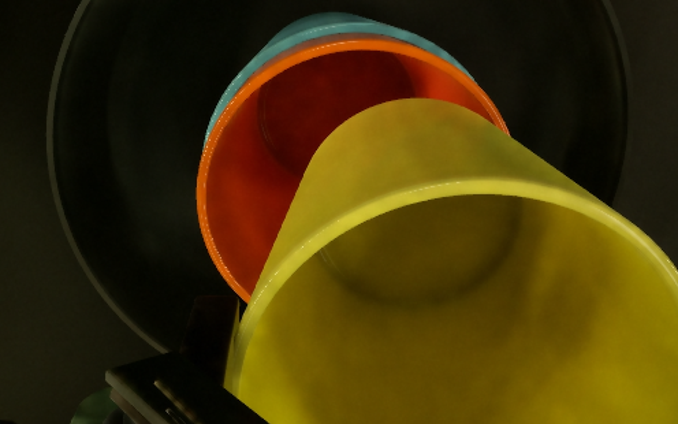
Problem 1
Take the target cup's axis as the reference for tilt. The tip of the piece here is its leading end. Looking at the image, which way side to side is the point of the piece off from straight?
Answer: Right
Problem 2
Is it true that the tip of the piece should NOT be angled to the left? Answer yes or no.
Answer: no
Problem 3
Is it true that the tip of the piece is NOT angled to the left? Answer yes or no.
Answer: yes
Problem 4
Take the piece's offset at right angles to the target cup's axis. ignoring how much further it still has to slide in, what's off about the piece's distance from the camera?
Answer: it's too far
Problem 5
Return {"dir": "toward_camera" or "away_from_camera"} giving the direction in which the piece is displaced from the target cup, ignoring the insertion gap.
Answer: {"dir": "away_from_camera"}
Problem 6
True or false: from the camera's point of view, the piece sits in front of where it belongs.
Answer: False
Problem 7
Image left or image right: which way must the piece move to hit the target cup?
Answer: Image left
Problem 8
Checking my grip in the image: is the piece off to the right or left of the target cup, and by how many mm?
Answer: Right, 11.6 mm
